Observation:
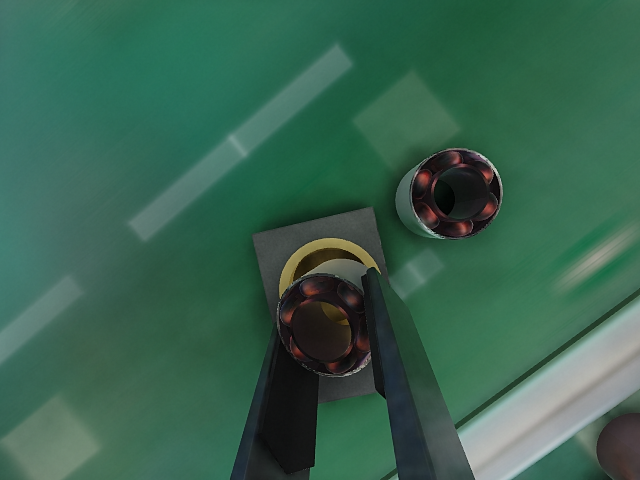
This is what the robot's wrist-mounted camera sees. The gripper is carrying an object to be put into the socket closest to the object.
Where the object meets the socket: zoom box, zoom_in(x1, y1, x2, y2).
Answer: zoom_in(250, 200, 420, 370)
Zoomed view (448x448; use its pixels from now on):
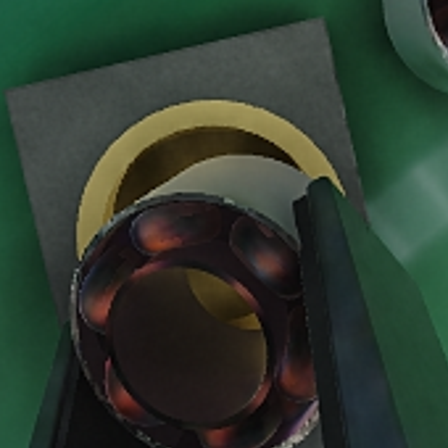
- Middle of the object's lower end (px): (247, 266)
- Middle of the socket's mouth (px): (213, 237)
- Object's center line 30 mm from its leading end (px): (201, 327)
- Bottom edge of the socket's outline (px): (213, 348)
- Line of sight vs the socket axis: 12°
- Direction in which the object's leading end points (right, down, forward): [0.32, -0.13, 0.94]
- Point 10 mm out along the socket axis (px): (212, 248)

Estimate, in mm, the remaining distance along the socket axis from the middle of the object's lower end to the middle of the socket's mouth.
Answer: Can't tell exactly when looking along the axis: about 1 to 18 mm. A look from the side would settle it.
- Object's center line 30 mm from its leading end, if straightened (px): (254, 314)
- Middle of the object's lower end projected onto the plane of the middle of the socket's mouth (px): (245, 257)
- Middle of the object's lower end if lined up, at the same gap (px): (213, 245)

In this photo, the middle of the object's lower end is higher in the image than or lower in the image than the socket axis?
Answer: Lower

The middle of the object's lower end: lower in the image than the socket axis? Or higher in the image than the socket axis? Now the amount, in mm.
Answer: Lower, 4 mm

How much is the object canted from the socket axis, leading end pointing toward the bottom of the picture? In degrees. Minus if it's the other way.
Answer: -5

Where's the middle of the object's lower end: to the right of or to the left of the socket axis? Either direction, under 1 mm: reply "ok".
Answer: Right
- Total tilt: 17°
